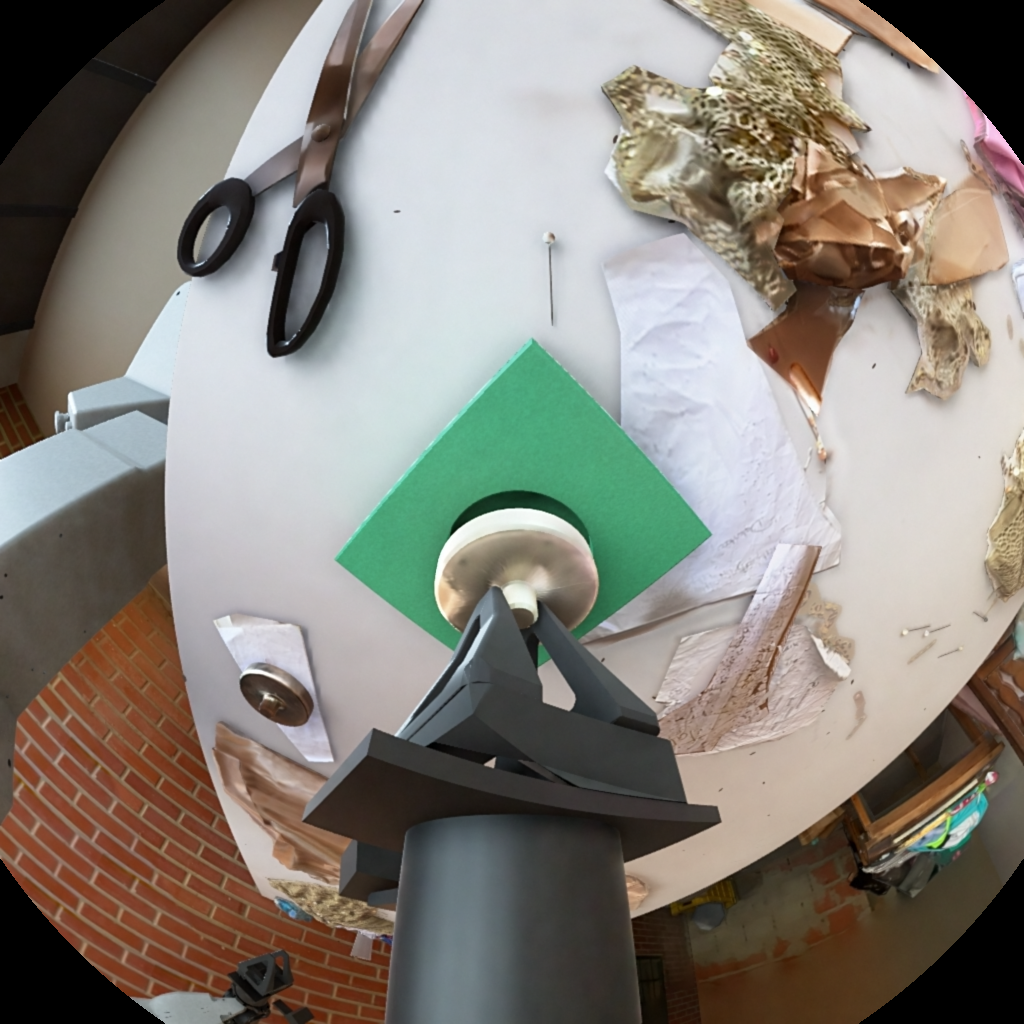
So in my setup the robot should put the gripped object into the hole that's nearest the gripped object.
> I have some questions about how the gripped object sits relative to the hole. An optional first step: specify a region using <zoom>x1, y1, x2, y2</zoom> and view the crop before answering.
<zoom>400, 420, 670, 690</zoom>
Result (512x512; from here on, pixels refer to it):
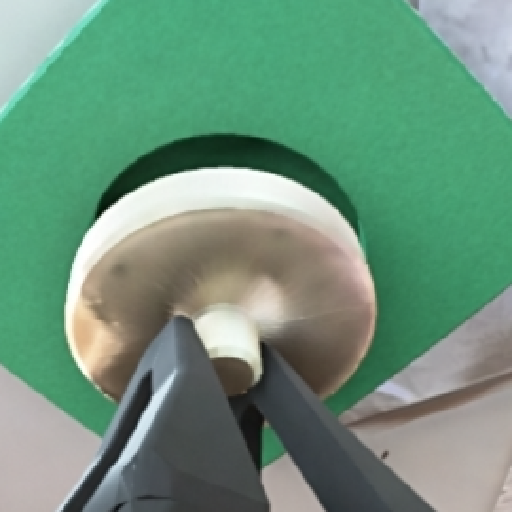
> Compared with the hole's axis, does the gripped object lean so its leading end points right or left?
left
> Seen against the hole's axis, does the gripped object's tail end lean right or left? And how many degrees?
right, 5°
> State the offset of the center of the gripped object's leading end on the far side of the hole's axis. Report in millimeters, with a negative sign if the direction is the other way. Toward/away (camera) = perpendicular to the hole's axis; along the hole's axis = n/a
-1
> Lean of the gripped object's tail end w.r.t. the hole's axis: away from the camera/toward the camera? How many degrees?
away, 6°
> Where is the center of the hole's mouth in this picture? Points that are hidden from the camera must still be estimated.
(225, 265)
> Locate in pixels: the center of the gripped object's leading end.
(220, 294)
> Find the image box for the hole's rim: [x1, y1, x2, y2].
[85, 133, 366, 375]
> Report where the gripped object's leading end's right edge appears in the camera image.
(364, 294)
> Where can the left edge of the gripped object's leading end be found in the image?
(72, 291)
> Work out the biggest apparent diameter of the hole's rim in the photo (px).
281 px
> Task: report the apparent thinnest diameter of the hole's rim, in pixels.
241 px
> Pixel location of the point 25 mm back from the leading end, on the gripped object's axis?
(224, 368)
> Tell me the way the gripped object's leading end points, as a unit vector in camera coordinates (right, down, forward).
[-0.03, -0.50, 0.86]
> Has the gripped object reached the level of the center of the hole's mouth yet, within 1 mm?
no
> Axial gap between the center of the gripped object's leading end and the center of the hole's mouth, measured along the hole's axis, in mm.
15 mm
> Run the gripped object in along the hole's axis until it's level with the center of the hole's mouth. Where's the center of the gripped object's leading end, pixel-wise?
(222, 262)
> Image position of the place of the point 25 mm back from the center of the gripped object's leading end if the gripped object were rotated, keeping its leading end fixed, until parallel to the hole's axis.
(215, 359)
